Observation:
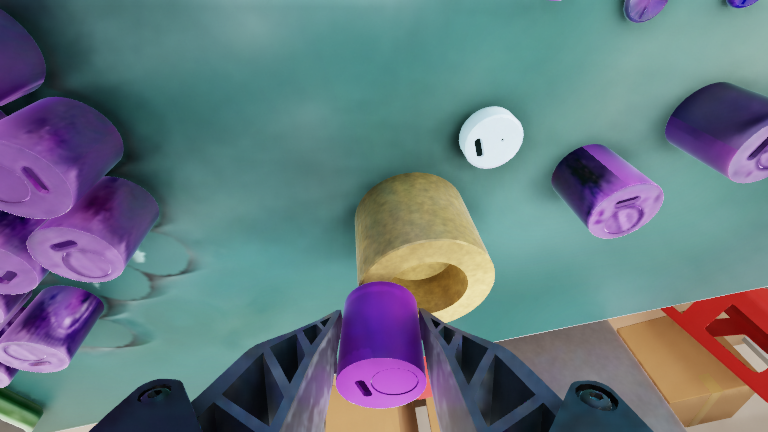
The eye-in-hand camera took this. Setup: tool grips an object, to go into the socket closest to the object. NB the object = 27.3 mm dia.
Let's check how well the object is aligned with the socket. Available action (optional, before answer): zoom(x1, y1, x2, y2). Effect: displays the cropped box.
zoom(240, 170, 500, 430)
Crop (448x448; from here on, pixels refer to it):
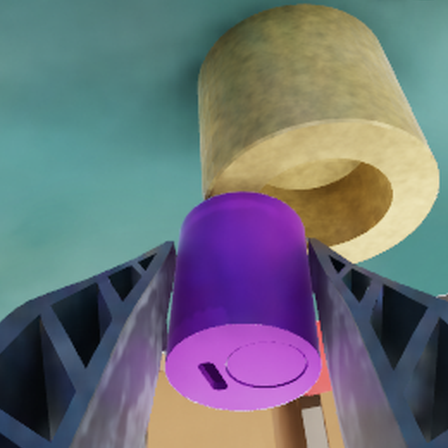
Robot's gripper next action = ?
Tilt the object's back end 4° right and 7° away from the camera, pivoting on its leading end. Move the object 18.4 mm right and 1.6 mm towards the camera. Then push it straight in.
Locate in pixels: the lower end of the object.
(242, 236)
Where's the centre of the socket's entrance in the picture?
(322, 207)
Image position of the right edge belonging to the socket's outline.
(393, 195)
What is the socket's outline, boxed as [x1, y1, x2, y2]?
[251, 158, 392, 249]
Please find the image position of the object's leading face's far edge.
(251, 276)
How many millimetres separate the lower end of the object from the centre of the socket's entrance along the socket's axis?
2.8 mm
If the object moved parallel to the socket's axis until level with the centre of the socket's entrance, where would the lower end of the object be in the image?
(241, 225)
